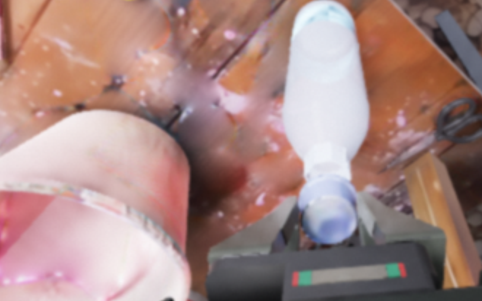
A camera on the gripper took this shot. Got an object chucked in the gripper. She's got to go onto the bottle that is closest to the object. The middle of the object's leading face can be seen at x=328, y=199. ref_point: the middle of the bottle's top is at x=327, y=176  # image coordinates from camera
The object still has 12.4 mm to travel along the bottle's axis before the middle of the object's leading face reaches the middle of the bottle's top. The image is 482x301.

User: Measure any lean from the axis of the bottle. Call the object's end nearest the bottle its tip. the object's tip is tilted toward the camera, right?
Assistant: no

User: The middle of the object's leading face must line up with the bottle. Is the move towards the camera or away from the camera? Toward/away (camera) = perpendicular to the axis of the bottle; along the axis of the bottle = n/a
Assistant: towards

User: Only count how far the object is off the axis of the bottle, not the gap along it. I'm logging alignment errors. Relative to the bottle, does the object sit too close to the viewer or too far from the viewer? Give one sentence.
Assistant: It sits too far from the viewer.

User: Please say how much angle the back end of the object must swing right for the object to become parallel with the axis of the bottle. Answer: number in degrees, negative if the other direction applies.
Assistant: -1

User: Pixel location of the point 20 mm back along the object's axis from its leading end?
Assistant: x=329, y=221

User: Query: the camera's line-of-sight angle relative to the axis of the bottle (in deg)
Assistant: 44°

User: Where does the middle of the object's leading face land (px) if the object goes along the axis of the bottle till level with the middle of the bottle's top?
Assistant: x=327, y=183
